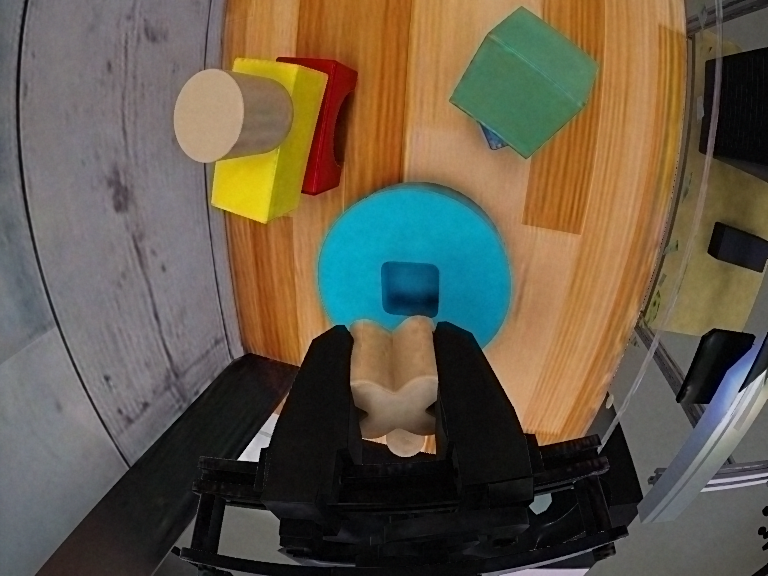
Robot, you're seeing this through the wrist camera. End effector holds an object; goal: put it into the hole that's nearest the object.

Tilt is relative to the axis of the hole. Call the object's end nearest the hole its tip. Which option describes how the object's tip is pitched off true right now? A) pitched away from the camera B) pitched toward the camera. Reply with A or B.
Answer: B
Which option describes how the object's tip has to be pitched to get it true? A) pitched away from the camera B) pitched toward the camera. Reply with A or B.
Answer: A
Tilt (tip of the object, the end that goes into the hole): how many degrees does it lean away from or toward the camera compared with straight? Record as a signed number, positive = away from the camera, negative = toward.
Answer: -3°
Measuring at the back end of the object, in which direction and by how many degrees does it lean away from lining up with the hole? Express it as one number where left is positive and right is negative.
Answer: -17°
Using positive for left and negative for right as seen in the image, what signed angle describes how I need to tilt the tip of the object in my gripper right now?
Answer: -17°
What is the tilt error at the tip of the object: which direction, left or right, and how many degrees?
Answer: Left, 17°
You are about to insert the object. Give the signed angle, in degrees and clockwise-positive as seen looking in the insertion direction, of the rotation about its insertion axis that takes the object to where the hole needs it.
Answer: +2°
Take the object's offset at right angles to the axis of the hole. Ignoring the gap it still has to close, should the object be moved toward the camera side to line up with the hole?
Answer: No
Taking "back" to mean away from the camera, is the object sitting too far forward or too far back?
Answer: too far forward
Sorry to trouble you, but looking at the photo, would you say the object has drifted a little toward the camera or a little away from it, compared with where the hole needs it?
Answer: toward
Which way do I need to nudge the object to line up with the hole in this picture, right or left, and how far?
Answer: Left, 2.8 mm
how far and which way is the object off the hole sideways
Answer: 2.8 mm right
